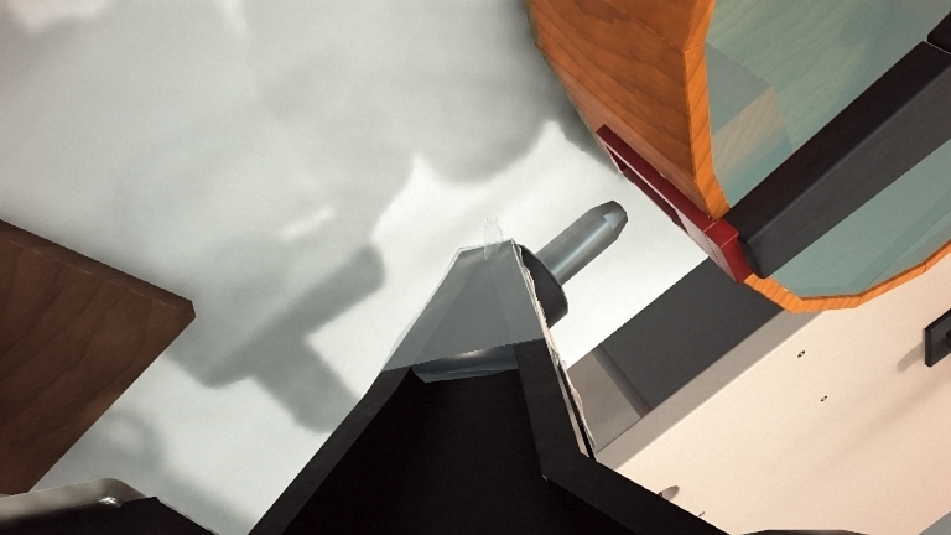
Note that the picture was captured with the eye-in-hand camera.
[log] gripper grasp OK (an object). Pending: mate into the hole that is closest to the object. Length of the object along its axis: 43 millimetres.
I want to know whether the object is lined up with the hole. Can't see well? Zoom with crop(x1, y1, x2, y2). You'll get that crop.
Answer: crop(530, 20, 780, 270)
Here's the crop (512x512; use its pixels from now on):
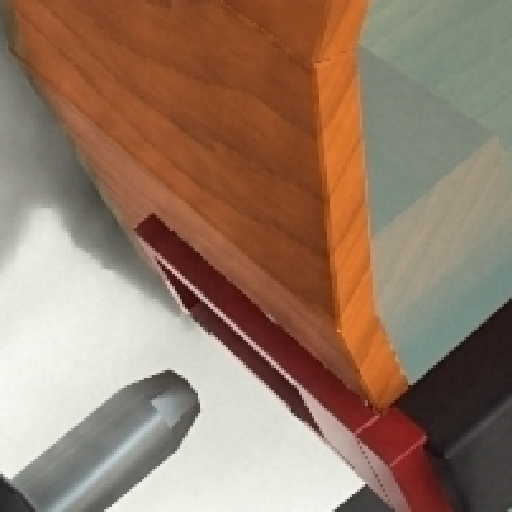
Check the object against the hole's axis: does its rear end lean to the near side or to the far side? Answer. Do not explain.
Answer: Near side
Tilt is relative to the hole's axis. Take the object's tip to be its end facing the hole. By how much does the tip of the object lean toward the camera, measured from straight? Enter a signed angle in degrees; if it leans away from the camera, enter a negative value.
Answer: -18°
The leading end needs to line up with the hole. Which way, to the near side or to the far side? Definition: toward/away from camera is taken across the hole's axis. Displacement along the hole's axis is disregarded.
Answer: Far side
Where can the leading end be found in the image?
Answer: (183, 389)
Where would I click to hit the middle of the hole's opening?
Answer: (238, 345)
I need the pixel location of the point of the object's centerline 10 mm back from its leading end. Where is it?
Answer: (108, 451)
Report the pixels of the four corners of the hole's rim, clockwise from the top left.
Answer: (158, 258), (294, 386), (323, 436), (190, 309)
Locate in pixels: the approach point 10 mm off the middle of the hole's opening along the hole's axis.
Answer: (165, 406)
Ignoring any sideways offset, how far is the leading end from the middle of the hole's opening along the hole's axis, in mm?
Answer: 8.5 mm
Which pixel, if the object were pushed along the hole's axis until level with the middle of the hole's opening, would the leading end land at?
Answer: (250, 332)
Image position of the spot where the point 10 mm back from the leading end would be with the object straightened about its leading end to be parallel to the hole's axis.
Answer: (104, 455)
